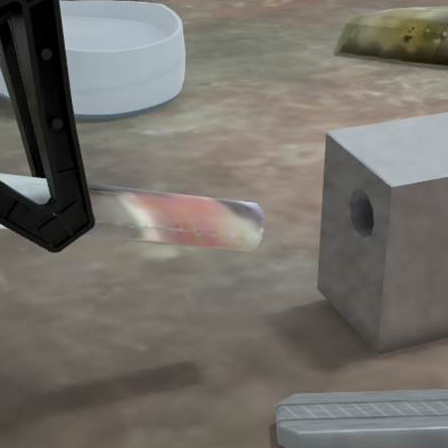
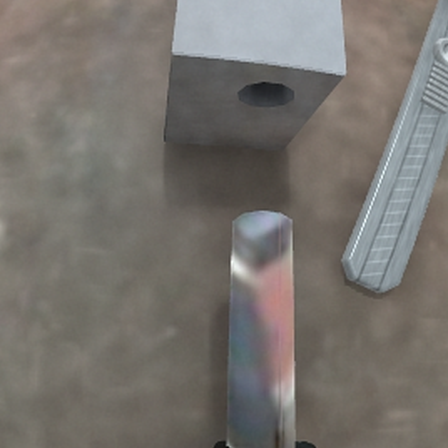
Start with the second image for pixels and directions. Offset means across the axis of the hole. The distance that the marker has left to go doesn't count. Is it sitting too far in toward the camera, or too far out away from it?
Too far in toward the camera

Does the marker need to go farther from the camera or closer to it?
Farther from the camera, by 1.7 mm.

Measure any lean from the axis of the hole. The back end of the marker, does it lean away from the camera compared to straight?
No

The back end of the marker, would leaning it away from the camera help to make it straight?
Yes

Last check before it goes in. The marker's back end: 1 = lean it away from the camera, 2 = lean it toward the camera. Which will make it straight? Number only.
1
